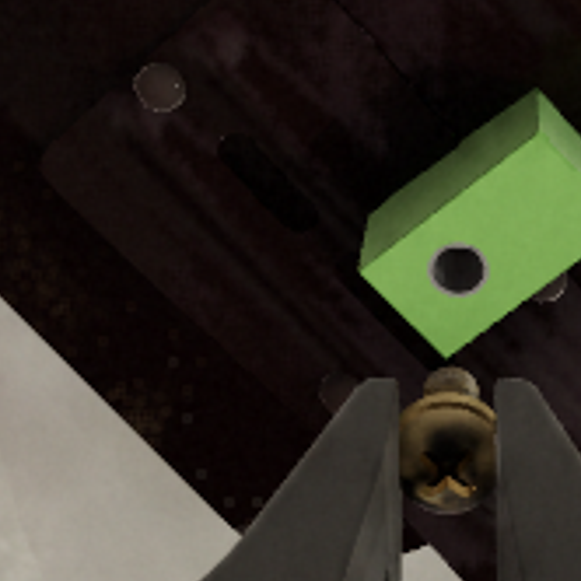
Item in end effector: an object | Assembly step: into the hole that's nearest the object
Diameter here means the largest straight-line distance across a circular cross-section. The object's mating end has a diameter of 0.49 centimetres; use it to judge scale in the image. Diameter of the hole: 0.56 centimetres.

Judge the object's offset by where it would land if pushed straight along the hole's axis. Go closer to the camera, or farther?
Farther.

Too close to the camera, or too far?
Too close.

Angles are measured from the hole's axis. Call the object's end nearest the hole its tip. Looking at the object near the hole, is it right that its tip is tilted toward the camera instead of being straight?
No

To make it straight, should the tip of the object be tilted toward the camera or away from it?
The tip should be tilted 4° toward the camera.

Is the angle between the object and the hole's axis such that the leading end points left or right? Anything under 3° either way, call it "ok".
ok
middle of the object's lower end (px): (451, 388)
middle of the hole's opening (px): (458, 270)
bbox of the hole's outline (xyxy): [432, 246, 484, 293]
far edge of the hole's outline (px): (456, 293)
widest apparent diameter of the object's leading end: 54 px
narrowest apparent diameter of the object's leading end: 48 px
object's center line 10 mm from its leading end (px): (448, 453)
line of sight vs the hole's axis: 31°
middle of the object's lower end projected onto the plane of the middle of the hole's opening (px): (459, 256)
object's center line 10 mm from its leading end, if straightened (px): (446, 461)
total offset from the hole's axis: 1.7 mm
